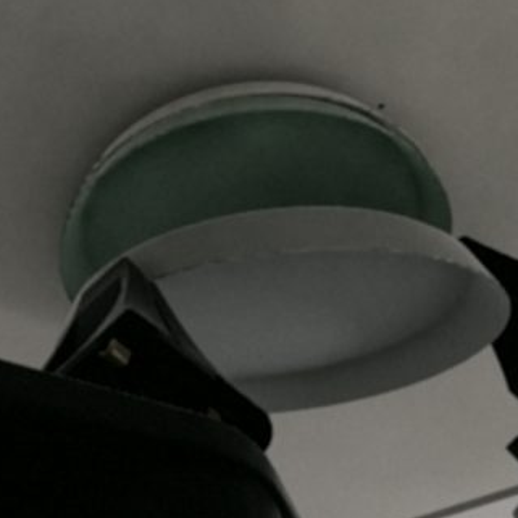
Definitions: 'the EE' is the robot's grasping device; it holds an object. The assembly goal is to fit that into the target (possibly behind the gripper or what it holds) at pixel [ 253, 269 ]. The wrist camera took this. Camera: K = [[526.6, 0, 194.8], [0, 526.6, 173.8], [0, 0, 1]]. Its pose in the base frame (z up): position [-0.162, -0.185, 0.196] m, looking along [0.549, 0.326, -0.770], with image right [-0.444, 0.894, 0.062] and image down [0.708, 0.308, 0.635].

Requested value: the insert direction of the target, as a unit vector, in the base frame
[0.00, 0.00, -1.00]

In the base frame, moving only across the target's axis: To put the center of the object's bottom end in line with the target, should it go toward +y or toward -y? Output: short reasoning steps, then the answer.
Move to the right ≈ -3.3 mm, along [-0.61, 0.79, 0.00]
Move away from the viewer ≈ -3.1 mm, along [0.79, 0.61, 0.00]
y: -3.3 × 0.79 + -3.1 × 0.61 = -4.5 mm
So: -y

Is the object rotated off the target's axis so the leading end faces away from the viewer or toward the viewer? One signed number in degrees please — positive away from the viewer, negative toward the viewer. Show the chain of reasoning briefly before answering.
Leading end at (268, 310)
20 mm back along its center line: (275, 354)
If it were straight, that would be at (277, 349)
The difference has a component of 5.3 px away from the viewer
At about 1.28 px/mm, that's 5.3 / 1.28 = 4.1 mm
Its back end leans asin(4.1 / 20) = 12° that way, so its leading end points toward the viewer
So: -12

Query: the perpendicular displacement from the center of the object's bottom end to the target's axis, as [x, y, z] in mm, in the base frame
[-0.4, -4.4, 0.0]

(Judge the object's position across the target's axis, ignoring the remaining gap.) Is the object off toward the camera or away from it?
away

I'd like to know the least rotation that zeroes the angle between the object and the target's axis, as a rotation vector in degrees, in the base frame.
[5, -11, 0]

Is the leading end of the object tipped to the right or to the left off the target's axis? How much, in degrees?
3 degrees right
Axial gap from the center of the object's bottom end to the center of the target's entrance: 22.0 mm
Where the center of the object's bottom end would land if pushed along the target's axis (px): (261, 272)
